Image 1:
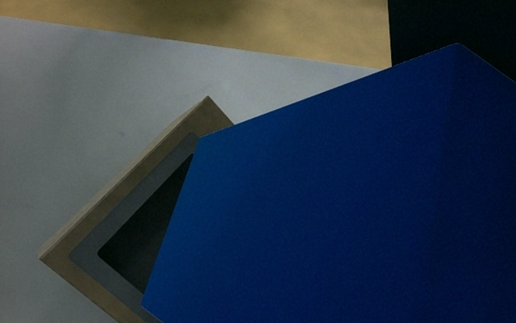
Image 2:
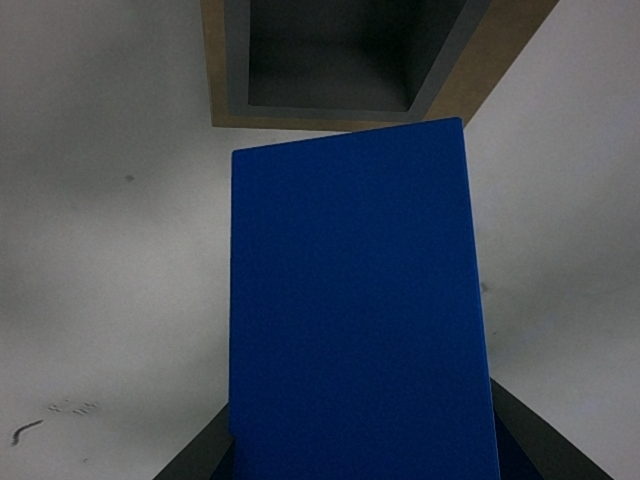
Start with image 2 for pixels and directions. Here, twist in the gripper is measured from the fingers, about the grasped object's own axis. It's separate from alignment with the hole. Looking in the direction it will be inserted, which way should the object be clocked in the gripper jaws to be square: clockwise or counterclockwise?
Clockwise

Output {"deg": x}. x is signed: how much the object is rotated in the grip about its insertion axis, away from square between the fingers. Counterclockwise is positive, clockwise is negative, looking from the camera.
{"deg": 10}

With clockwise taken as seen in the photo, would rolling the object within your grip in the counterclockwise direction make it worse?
Yes

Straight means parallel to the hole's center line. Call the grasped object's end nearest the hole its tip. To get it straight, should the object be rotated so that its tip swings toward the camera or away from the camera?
Away from the camera

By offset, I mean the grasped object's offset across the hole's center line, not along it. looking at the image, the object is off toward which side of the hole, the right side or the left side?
the right side

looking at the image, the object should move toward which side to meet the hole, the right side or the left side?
the left side

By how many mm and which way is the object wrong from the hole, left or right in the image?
2.8 mm right

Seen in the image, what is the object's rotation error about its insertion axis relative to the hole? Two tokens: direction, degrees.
anticlockwise 23

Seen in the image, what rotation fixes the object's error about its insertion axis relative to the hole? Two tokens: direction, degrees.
clockwise 23
